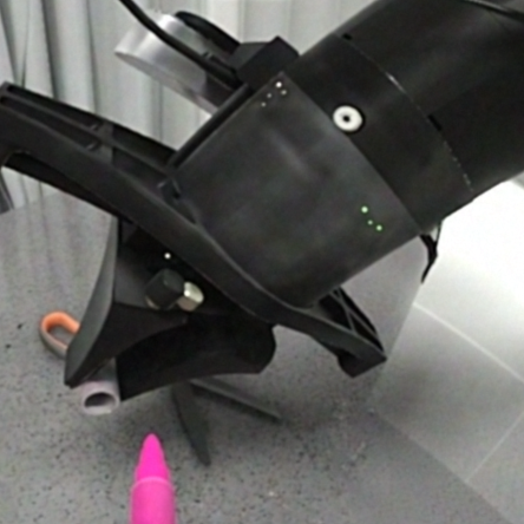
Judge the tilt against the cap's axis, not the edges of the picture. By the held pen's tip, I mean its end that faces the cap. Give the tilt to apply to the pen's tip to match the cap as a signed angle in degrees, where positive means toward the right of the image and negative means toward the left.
-7°
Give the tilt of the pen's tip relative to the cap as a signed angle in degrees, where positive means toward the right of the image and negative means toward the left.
+7°
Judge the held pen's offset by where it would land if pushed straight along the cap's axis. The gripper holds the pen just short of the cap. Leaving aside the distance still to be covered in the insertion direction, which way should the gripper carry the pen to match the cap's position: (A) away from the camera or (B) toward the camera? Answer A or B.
B
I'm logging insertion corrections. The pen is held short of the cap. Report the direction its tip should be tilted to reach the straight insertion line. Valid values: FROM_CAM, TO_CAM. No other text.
TO_CAM
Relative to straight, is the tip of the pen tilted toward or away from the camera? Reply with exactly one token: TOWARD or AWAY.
AWAY
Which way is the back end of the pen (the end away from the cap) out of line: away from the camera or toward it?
Toward it
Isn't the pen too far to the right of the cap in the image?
Yes
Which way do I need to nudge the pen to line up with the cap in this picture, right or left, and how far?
Left, 18 mm
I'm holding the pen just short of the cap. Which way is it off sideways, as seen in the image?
Right.
